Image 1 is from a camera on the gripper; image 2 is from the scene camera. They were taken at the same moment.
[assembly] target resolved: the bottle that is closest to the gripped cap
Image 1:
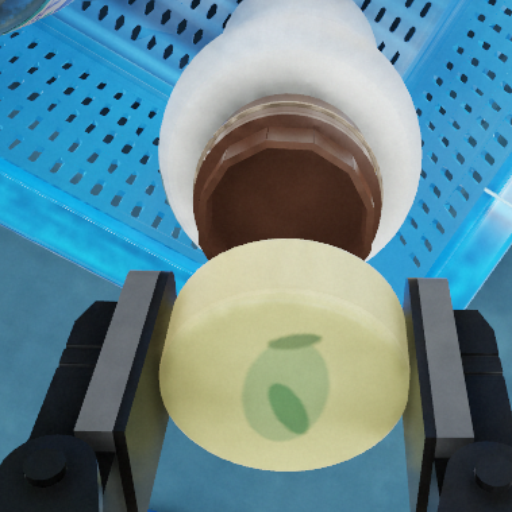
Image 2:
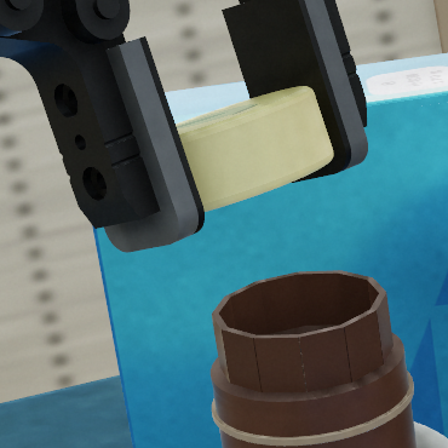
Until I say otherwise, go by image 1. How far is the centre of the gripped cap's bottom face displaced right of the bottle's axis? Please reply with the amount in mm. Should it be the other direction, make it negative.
1.8
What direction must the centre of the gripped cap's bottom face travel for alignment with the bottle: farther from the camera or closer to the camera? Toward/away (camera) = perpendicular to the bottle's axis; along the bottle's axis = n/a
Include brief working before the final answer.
Image 1: leading end at (289, 328), bottle at (285, 226)
Image 2: leading end at (238, 191), bottle at (298, 302)
Let g be the gap along the axis, d the offset away from image 1's camera, and s the offset to the right in image 1
s ≈ 1.8 mm
In image 1 it looks 17.4 mm out along the axis: 0.33 g + 0.94 d - 0.02 s = 17.4
In image 2 it looks 23.1 mm out along the axis: 0.93 g + 0.28 d - 0.24 s = 23.1
Solving: g = 22.0 mm, d = 10.8 mm
Answer: closer
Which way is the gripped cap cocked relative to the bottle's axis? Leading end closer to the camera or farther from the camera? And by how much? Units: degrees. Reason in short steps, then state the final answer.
If it were straight, the gripped cap would be seen about 26° from end-on
It's seen about 42° from end-on
Its back end leans 42 - 26 = 16° farther from the camera, so its leading end points closer to the camera
Answer: closer, 16°
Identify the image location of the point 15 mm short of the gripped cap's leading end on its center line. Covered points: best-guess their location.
(285, 392)
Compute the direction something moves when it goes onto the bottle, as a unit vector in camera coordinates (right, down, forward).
[-0.07, -0.34, 0.94]
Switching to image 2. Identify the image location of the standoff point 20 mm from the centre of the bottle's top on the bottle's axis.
(284, 206)
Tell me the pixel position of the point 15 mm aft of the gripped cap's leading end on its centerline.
(213, 117)
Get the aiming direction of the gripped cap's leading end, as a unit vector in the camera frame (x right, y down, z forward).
[0.32, 0.94, 0.11]
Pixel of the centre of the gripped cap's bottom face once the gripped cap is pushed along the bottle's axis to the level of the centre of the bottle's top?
(254, 296)
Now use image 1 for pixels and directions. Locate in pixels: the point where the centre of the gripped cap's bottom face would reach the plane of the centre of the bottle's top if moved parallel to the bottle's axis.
(292, 278)
